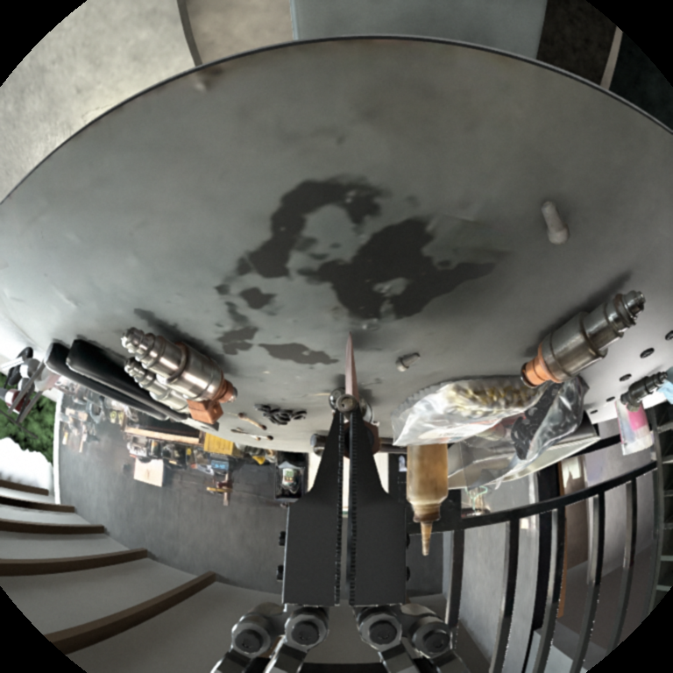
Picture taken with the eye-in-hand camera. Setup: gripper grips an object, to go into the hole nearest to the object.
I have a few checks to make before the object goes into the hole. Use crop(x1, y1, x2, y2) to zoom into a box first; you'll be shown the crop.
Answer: crop(290, 350, 410, 470)
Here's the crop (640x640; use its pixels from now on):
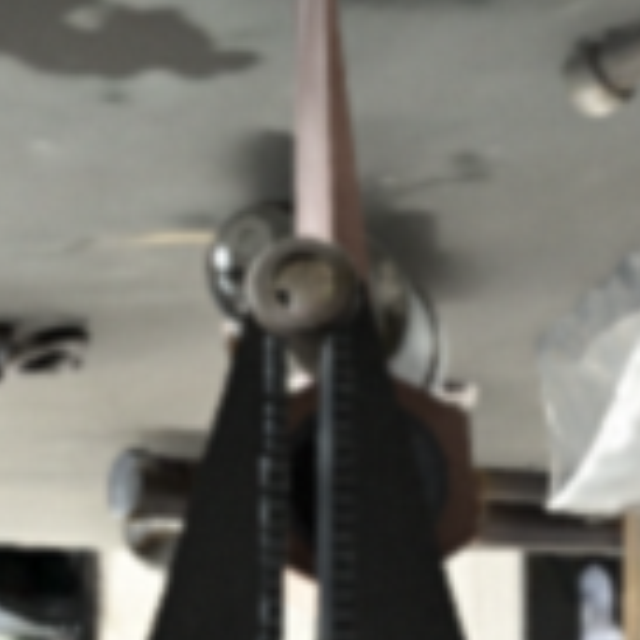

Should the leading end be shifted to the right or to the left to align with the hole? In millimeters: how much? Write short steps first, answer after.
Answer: Leading end at (322, 357), hole at (362, 480)
Gap along the axis ≈ 1.2 mm
Pushed straight in, it lands at (320, 361)
Its miss has a component of 40.3 px to the left
Scale that way ≈ 15.36 px/mm
Offset = 40.3 / 15.36 = 2.6 mm
Answer: 2.6 mm right

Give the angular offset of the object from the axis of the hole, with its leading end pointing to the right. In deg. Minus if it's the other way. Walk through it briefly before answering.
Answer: Leading end at (322, 357)
10 mm back along its center line: (310, 309)
If it were straight, that would be at (345, 320)
The difference has a component of 34.6 px to the left
At about 17.0 px/mm, that's 34.6 / 17.0 = 2.0 mm
Its back end leans asin(2.0 / 10) = 12° that way, so its leading end points to the right
Answer: 12

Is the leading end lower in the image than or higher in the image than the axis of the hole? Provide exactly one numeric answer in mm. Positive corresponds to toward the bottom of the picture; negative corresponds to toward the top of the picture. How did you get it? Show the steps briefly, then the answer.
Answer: Leading end at (322, 357), hole at (362, 480)
Gap along the axis ≈ 1.2 mm
Pushed straight in, it lands at (320, 361)
Its miss has a component of 119.1 px toward the top of the picture
Scale that way ≈ 15.04 px/mm
Offset = 119.1 / 15.04 = 7.9 mm
Answer: -7.9

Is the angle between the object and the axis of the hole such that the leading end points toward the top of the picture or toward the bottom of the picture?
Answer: Down

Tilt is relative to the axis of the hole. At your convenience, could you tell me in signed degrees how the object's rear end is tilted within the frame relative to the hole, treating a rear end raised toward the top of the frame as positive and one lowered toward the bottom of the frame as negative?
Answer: +4°
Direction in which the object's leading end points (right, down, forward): [0.12, 0.53, 0.84]
